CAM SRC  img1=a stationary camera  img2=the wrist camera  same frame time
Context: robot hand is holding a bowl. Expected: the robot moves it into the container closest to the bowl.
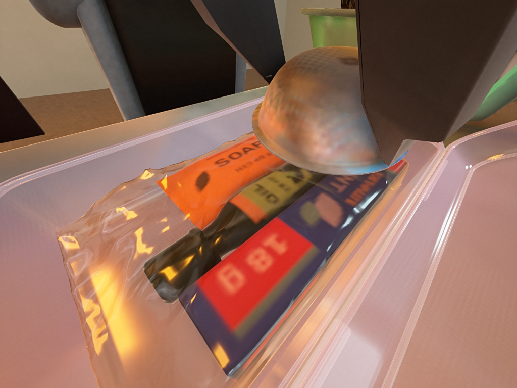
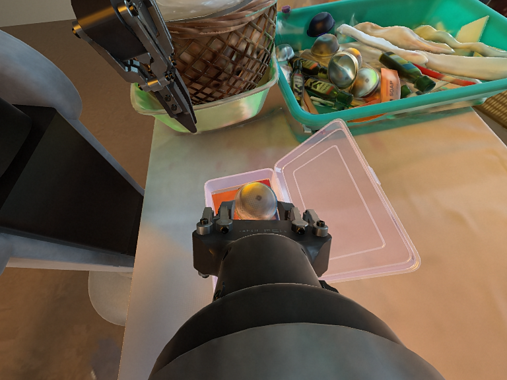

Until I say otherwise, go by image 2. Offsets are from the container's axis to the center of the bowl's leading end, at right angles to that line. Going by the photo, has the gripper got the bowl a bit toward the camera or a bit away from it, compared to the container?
A bit away from the camera, 22.8 mm.
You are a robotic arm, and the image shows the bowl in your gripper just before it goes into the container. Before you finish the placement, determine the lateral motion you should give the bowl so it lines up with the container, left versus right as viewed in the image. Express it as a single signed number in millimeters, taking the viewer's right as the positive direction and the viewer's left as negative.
-16.3 mm
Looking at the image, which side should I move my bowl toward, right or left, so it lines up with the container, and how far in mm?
Left, 16.3 mm
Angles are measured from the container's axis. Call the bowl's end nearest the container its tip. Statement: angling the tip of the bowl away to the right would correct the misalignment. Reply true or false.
true
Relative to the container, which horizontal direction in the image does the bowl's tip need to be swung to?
Right
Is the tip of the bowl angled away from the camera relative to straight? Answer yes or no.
yes
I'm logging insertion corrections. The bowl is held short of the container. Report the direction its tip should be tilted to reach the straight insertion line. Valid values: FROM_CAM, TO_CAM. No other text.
TO_CAM
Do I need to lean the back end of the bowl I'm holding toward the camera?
No.
